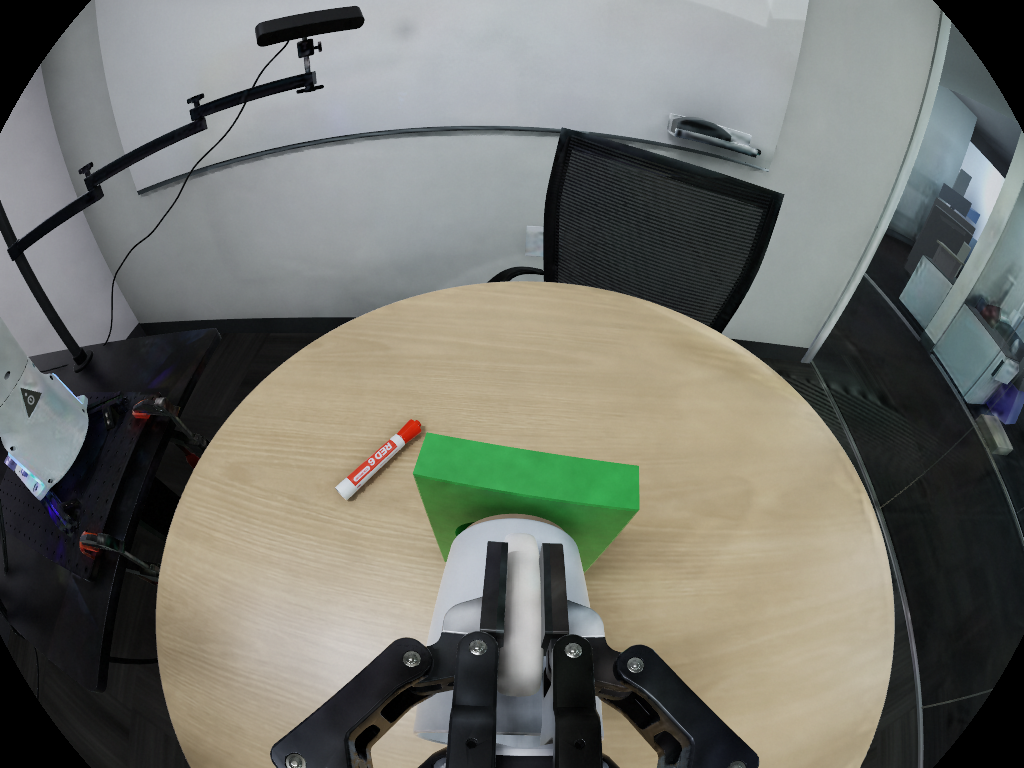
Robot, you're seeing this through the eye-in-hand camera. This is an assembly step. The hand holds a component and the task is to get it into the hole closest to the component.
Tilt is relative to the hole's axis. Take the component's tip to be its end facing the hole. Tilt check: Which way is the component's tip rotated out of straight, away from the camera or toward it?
The tip is rotated 17° away from the camera.

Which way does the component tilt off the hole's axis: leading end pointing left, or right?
Left

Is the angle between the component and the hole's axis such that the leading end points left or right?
Left

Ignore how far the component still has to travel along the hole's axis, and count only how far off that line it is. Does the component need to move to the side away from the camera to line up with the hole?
Yes

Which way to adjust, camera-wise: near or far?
Far.

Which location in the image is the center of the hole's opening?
(512, 544)

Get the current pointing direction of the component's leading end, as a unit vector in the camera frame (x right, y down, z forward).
[0.03, -0.53, 0.85]

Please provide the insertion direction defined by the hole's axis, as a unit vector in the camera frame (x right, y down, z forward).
[0.16, -0.74, 0.66]

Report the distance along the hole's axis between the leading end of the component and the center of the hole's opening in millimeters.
12.2 mm

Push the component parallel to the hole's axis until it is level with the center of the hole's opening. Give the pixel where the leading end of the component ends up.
(517, 530)

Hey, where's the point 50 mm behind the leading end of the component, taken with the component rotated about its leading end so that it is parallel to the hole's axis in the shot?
(501, 623)
